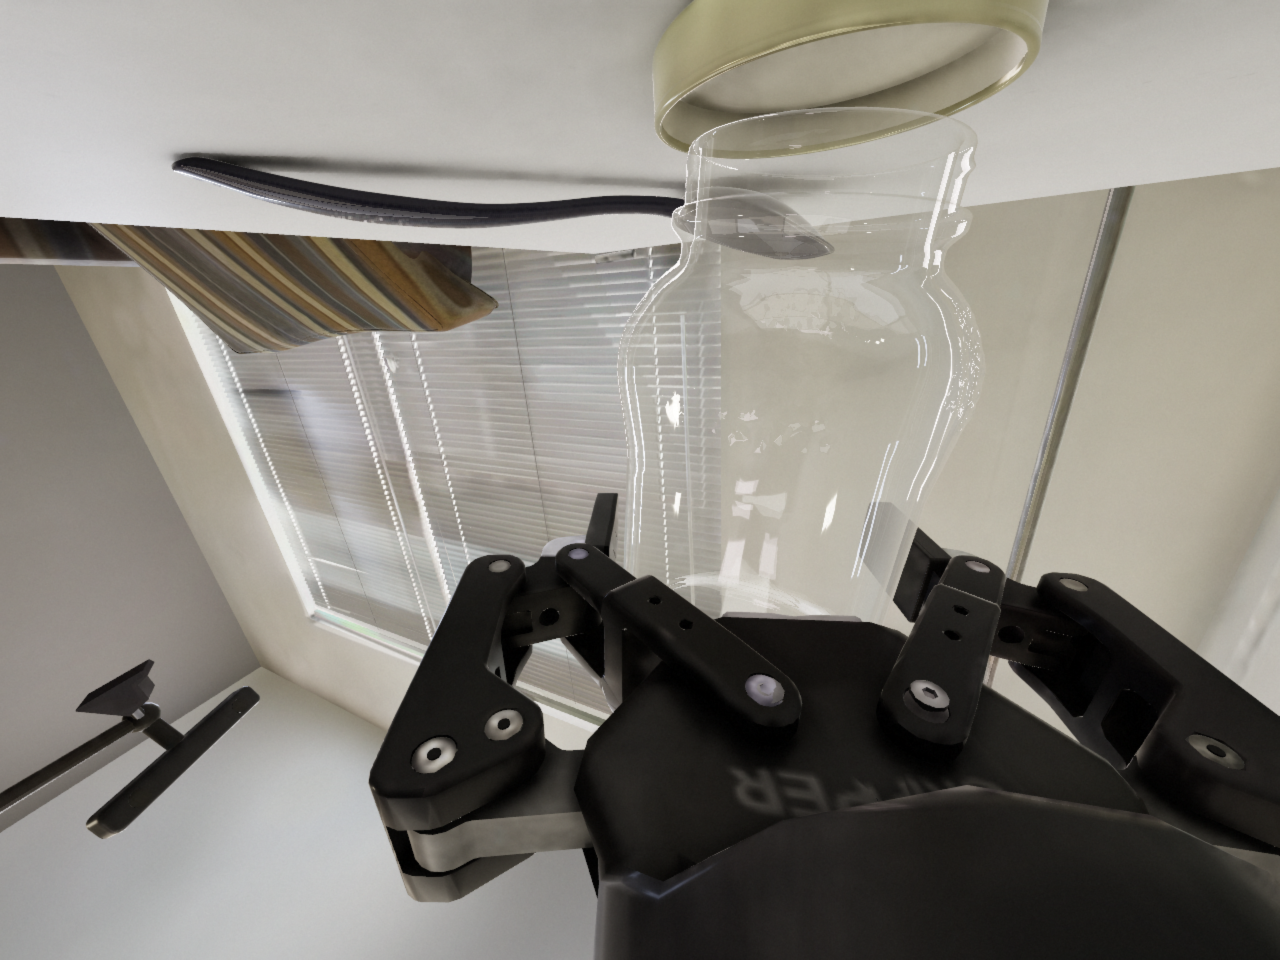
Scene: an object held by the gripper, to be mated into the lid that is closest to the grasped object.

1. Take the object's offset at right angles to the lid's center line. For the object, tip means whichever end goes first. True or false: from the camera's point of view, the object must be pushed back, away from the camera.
False

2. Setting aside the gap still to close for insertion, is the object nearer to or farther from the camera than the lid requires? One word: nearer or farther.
farther

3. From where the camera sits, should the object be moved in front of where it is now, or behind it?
in front

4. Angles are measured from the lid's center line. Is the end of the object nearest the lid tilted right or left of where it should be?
right

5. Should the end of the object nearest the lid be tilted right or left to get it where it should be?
left
